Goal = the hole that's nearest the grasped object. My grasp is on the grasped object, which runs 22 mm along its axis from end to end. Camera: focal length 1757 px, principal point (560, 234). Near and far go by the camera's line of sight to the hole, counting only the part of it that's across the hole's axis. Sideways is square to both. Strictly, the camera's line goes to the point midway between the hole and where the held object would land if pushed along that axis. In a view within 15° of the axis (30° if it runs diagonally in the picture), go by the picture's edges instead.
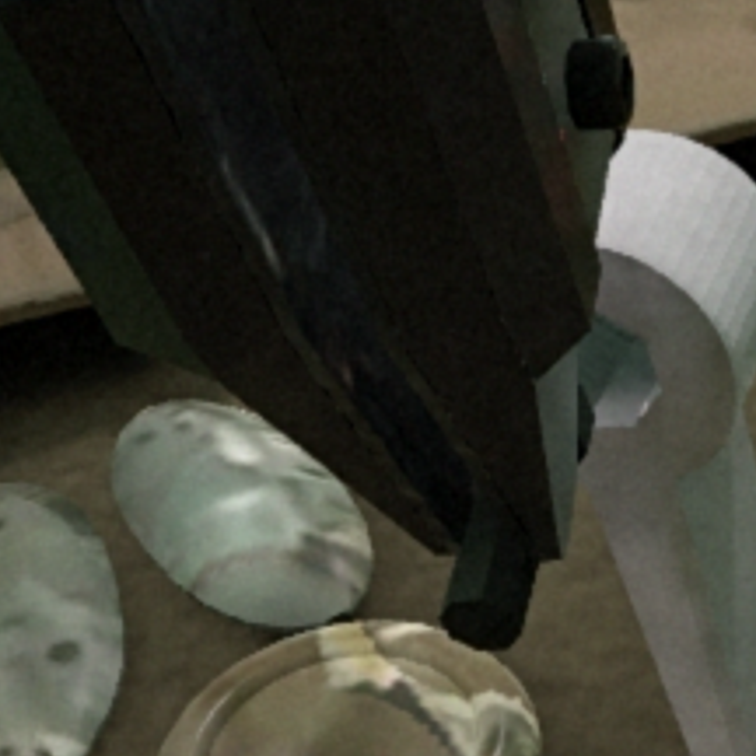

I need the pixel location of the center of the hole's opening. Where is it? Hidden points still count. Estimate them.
(590, 371)
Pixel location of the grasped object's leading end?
(538, 406)
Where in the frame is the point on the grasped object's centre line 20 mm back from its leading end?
(484, 609)
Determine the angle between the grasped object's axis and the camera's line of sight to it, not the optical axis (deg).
47°
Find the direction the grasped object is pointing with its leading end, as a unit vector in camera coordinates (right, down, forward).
[0.18, -0.64, 0.75]
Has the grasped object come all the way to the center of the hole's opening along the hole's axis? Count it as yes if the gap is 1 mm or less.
no
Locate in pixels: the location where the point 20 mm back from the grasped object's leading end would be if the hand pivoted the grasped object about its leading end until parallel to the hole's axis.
(443, 571)
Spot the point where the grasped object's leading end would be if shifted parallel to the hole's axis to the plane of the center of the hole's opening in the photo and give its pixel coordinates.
(567, 357)
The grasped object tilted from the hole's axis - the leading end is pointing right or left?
left
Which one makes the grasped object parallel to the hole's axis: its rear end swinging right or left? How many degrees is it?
left, 11°
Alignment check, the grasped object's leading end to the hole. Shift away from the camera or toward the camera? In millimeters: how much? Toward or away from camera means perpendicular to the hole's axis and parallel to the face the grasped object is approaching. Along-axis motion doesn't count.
0 mm
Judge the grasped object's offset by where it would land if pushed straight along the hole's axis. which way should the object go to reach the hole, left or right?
right
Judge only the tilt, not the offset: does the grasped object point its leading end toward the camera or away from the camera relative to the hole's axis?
toward
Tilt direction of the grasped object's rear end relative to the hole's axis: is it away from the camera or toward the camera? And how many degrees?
away, 5°
